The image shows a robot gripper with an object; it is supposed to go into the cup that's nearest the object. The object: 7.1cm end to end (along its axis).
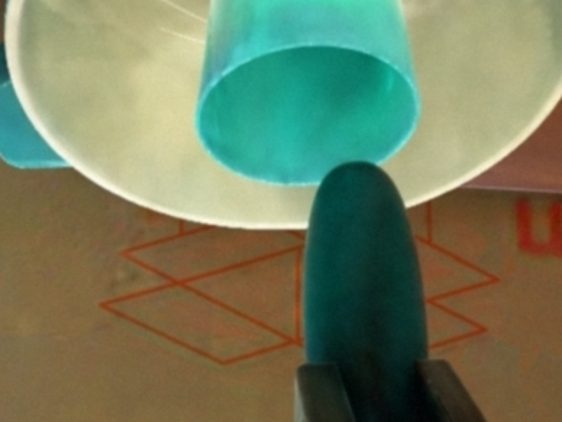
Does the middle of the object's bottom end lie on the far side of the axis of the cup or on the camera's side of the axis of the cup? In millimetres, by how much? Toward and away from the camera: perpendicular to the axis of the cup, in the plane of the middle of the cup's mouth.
0 mm
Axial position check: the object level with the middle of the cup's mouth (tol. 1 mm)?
no
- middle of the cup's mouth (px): (306, 122)
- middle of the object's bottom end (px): (354, 169)
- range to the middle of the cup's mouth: 20.8 cm
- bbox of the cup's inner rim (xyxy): [200, 47, 415, 183]
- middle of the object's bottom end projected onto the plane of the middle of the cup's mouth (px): (351, 118)
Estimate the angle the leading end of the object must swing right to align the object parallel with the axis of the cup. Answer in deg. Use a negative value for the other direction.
0
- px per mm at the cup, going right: 4.6
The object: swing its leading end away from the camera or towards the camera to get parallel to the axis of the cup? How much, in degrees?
away, 1 degree
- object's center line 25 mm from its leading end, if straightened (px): (359, 275)
